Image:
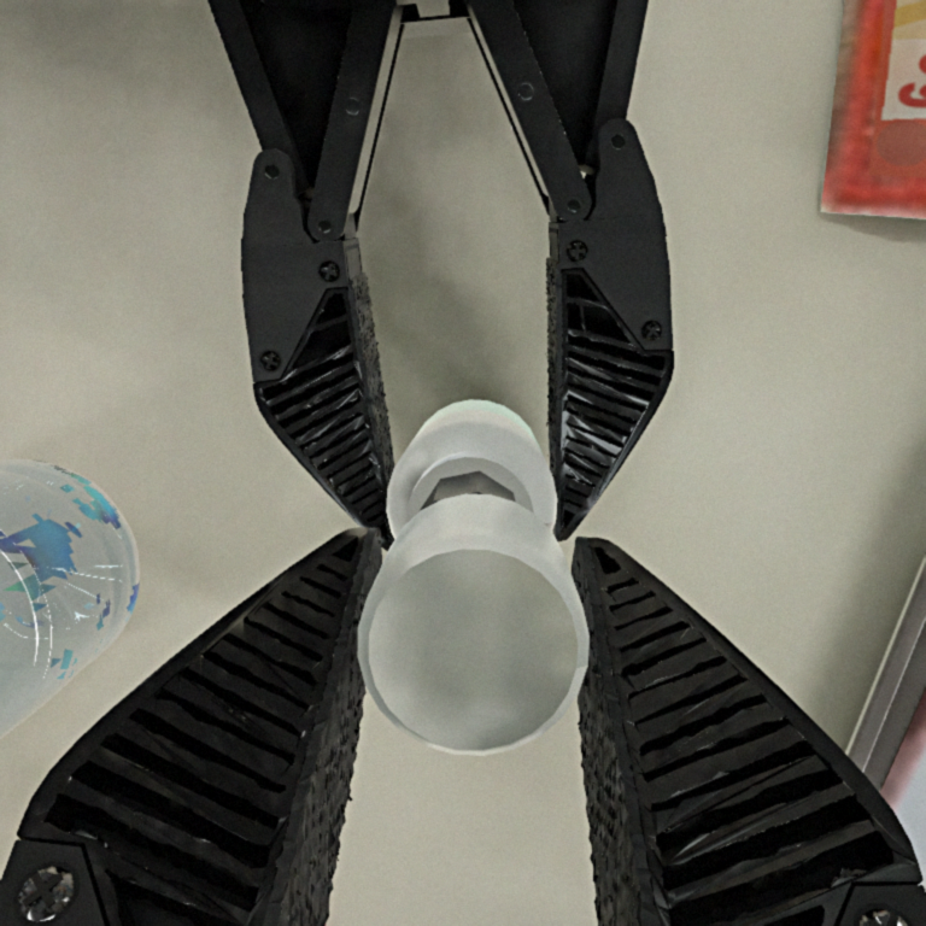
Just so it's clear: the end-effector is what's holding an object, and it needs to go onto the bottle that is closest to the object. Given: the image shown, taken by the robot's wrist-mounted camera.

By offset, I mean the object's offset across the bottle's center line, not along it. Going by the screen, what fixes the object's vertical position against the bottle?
Bring it lower
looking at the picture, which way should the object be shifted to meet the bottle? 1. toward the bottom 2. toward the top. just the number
1
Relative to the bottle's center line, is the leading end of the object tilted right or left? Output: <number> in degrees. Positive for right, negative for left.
0
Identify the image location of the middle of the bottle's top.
(467, 549)
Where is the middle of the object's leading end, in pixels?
(475, 585)
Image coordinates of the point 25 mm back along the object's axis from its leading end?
(472, 646)
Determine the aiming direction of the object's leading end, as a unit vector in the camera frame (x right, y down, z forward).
[0.03, -0.14, 0.99]
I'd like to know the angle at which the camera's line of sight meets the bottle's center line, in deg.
14 deg
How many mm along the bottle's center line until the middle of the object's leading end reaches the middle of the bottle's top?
Hard to tell when looking along the axis: probably 24 to 41 mm. A look from the side would help.
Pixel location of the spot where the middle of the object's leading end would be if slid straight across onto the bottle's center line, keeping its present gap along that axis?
(462, 604)
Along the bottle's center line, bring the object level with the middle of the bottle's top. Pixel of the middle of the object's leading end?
(477, 534)
